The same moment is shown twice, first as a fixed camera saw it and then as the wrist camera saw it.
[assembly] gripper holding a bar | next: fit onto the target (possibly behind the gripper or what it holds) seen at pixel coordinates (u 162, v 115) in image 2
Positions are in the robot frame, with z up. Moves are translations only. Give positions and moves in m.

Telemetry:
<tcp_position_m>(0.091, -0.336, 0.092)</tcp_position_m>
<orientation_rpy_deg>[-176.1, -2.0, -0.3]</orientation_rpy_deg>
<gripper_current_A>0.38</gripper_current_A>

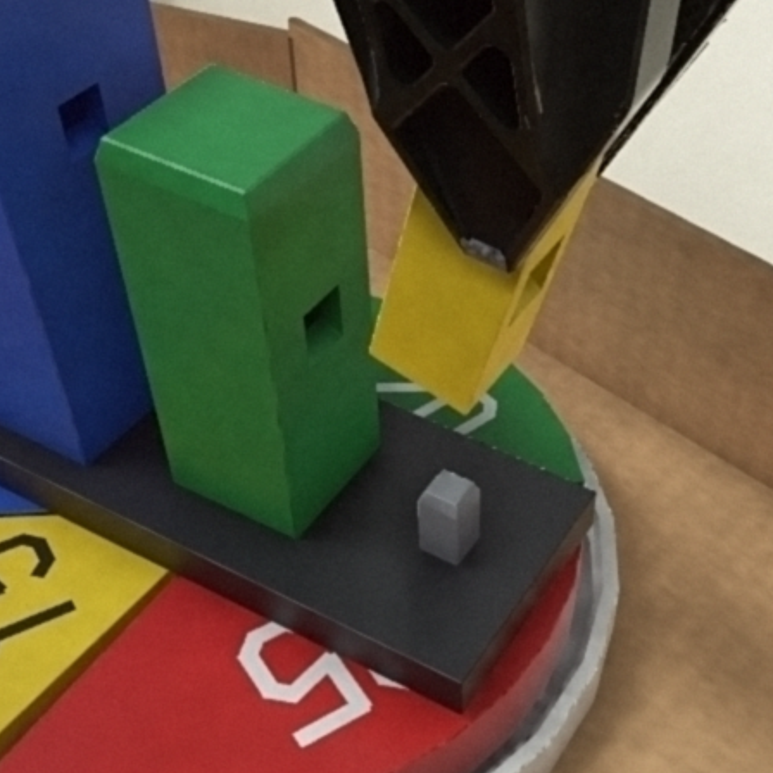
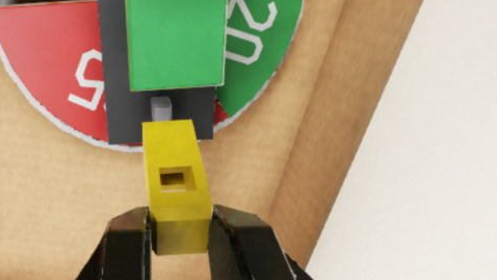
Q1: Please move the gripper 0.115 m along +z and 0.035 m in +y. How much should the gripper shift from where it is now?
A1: (0.000, 0.035, 0.115)
